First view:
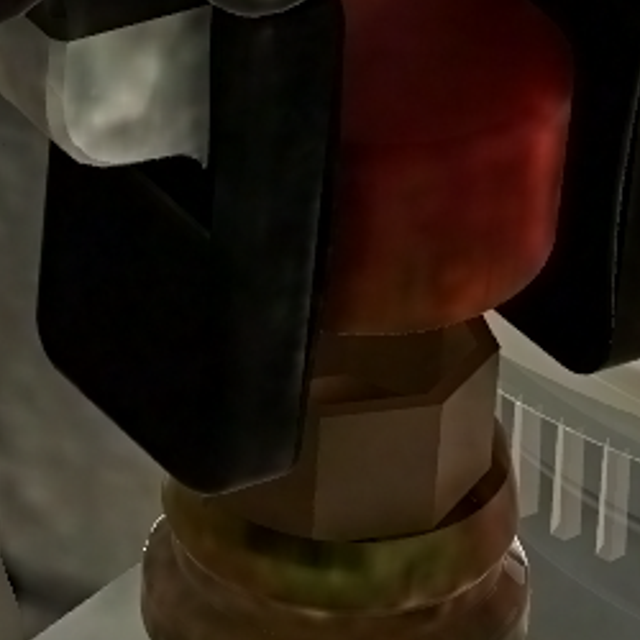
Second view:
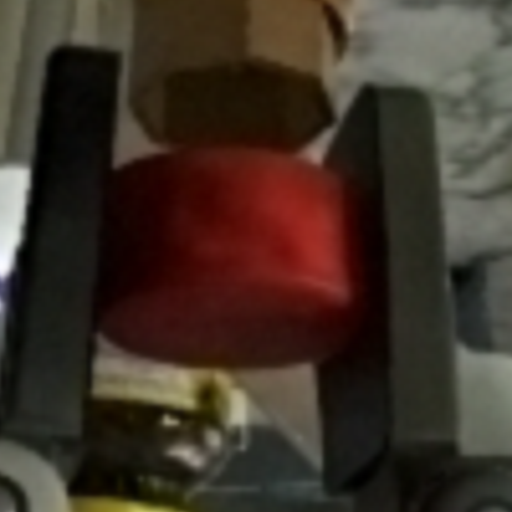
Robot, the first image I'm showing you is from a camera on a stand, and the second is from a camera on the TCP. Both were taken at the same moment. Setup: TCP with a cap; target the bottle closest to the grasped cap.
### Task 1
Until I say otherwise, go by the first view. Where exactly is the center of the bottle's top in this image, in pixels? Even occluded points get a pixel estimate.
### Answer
[337, 329]
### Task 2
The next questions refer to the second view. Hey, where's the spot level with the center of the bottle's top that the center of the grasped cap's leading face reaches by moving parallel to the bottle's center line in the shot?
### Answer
[226, 126]
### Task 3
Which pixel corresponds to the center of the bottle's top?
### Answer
[231, 112]
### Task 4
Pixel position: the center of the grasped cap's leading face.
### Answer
[223, 207]
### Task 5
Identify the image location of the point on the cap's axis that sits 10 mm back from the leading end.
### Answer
[218, 301]
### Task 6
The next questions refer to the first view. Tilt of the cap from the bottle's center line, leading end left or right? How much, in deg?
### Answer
0.7° right
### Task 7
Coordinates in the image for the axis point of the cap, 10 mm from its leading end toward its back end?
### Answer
[378, 96]
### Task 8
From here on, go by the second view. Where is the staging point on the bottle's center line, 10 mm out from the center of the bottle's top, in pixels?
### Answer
[228, 200]
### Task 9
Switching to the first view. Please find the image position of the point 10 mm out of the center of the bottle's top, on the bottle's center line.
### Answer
[347, 201]
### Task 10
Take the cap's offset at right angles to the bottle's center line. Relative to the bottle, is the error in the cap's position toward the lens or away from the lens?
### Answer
Toward the lens
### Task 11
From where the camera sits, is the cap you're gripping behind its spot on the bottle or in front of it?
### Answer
In front
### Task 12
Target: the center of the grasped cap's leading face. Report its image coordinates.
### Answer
[370, 227]
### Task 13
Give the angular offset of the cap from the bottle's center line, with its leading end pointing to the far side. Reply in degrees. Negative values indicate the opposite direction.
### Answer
0.4
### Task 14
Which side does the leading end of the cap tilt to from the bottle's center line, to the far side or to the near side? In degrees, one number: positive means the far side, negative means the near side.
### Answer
0.4
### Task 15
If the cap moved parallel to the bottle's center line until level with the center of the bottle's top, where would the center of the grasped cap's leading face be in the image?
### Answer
[361, 349]
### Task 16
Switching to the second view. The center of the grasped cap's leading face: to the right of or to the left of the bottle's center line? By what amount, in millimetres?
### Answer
0 mm
